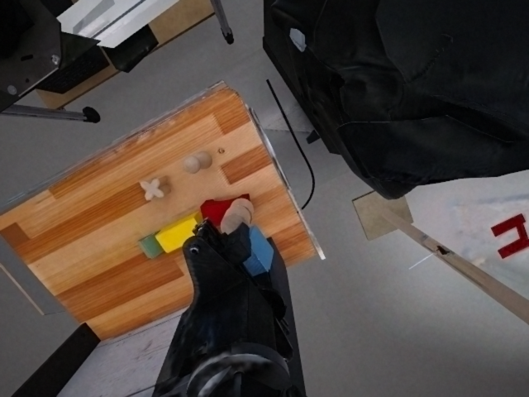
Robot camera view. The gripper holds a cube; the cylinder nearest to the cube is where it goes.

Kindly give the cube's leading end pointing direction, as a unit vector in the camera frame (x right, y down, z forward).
[0.16, -0.41, 0.90]
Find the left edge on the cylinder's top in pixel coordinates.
[220, 224]
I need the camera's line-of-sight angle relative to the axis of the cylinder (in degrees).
23
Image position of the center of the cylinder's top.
[234, 227]
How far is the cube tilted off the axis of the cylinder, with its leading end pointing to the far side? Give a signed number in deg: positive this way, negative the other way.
-11
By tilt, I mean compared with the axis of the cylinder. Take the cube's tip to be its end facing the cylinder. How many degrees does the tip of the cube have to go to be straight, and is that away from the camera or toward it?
11°, away from the camera
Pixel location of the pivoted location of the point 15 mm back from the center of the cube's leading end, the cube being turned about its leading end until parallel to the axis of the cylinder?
[249, 251]
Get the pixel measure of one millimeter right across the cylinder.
1.0
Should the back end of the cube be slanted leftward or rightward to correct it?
It should be slanted rightward.
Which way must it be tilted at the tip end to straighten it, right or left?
left
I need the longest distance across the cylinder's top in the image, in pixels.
28
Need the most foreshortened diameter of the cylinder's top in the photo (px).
26
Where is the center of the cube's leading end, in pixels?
[250, 243]
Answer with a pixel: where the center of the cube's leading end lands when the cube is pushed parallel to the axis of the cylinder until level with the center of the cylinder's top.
[253, 228]
